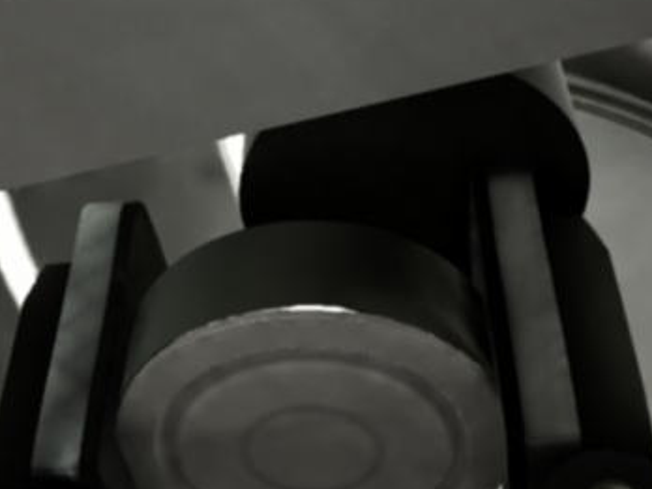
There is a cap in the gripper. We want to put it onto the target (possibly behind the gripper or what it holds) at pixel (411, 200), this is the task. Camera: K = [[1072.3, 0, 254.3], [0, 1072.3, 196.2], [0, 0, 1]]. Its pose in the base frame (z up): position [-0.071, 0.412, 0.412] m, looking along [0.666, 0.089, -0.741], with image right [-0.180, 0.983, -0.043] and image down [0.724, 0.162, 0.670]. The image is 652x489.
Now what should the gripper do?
Tilt the cap's rear end 2 deg further from the camera, pivoting on its leading end. Shift the cap 11.8 mm to the right and 8.3 mm nearer to the camera. Then guide it straight on.

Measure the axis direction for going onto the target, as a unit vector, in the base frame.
[0.00, 0.00, -1.00]

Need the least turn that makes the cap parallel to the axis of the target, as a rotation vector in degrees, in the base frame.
[-1, 2, 0]

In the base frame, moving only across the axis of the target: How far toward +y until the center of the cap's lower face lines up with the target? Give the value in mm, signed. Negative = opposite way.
+9.1

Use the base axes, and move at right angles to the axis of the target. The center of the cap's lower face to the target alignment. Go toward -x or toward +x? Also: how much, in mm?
11.2 mm -x
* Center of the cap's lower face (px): (312, 357)
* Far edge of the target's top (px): (411, 317)
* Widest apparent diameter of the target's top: 354 px
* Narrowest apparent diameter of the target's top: 258 px
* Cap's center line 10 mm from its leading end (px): (311, 430)
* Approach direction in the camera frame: [0.04, -0.67, 0.74]
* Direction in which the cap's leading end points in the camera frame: [0.05, -0.64, 0.77]

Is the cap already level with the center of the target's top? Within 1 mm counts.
No
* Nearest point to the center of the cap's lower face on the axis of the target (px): (421, 303)
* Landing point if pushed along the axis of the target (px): (313, 255)
